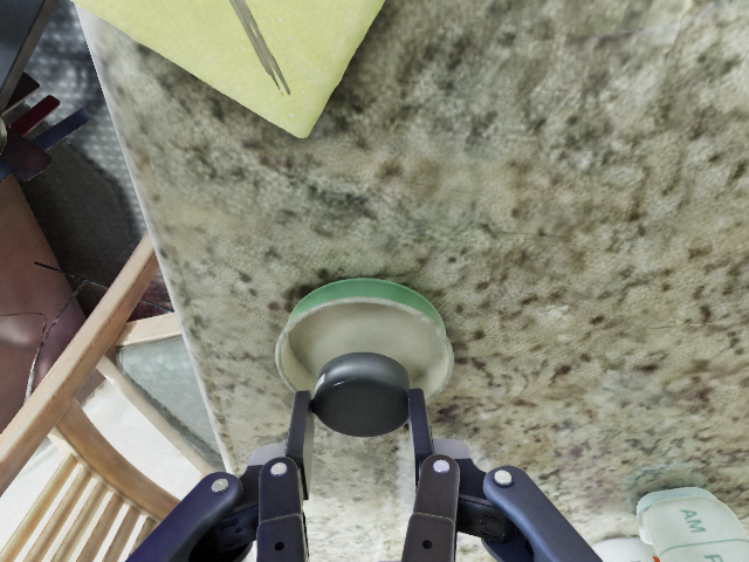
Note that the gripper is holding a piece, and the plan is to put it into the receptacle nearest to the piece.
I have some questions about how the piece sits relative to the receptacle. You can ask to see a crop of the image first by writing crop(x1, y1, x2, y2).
crop(190, 180, 540, 530)
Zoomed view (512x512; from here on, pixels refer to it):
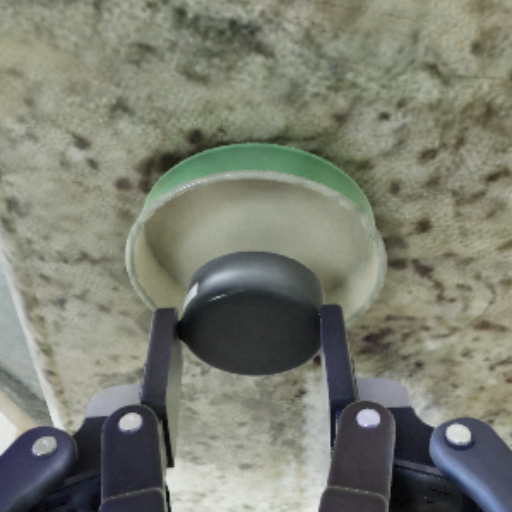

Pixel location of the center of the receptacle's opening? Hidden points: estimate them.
[255, 272]

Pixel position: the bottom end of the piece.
[255, 296]

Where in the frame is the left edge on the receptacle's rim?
[132, 265]

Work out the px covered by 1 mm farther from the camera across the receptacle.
2.3

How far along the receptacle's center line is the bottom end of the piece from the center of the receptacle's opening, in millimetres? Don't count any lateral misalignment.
2.3 mm

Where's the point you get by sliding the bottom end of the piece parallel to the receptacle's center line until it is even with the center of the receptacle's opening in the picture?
[255, 290]

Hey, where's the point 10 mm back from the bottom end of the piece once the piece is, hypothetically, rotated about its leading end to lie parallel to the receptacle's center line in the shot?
[253, 325]

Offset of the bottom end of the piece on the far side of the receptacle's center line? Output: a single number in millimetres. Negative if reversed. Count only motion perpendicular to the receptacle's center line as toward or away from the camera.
+8.1

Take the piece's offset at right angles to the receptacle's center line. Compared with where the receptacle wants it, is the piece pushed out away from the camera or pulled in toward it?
Pushed out
